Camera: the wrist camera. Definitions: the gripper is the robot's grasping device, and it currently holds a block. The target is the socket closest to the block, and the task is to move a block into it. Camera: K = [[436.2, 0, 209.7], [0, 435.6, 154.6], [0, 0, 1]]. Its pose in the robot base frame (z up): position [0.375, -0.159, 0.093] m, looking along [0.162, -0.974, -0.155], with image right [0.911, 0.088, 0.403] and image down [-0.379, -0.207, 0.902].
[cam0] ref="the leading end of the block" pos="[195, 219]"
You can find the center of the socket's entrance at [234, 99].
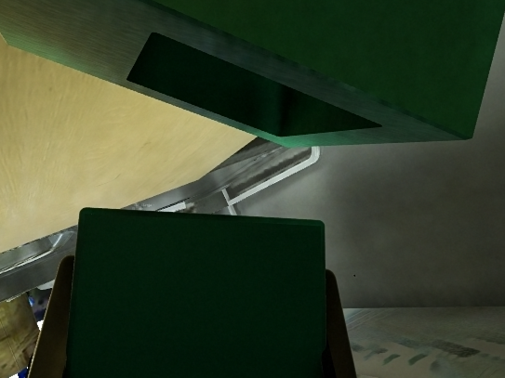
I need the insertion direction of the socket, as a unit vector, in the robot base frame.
[0.65, 0.13, -0.75]
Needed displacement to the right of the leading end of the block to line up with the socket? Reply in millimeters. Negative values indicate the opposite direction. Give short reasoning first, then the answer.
Leading end at [195, 219], socket at [234, 99]
Gap along the axis ≈ 32.0 mm
Pushed straight in, it lands at [232, 103]
Its miss has a component of 0.7 px to the left
Scale that way ≈ 3.86 px/mm
Offset = 0.7 / 3.86 = 0.2 mm
Answer: 0.2
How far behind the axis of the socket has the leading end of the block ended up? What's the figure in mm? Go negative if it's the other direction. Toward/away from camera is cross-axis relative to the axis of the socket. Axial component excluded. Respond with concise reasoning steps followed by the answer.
Leading end at [195, 219], socket at [234, 99]
Gap along the axis ≈ 32.0 mm
Pushed straight in, it lands at [232, 103]
Its miss has a component of 4.7 px away from the viewer
Scale that way ≈ 0.87 px/mm
Offset = 4.7 / 0.87 = 5.4 mm
Answer: 5.4
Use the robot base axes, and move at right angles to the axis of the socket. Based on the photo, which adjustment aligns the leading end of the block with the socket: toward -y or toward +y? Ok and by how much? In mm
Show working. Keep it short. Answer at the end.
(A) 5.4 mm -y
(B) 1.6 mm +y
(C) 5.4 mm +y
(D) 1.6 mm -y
Move to the right ≈ 0.2 mm, along [0.75, 0.04, 0.66]
Move away from the viewer ≈ -5.4 mm, along [0.11, -0.99, -0.08]
y: 0.2 × 0.04 + -5.4 × -0.99 = 5.4 mm
Answer: C
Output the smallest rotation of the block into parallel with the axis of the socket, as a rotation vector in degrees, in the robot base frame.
[7, -14, 3]
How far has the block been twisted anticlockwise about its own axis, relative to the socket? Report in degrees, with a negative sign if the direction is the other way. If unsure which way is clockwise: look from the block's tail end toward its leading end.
11
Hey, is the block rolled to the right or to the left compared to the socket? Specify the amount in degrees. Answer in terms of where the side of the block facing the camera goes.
11 degrees left
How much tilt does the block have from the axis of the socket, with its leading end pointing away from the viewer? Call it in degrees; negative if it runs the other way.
7
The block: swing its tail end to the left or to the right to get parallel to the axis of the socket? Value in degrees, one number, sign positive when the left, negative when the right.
14
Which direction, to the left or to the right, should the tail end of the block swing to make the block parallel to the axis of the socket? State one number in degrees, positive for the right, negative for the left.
-14
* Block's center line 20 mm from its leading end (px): [191, 300]
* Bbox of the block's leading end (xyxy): [79, 205, 328, 228]
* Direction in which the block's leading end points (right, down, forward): [0.05, -0.98, 0.20]
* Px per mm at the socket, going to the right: 4.0
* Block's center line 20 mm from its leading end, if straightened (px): [172, 295]
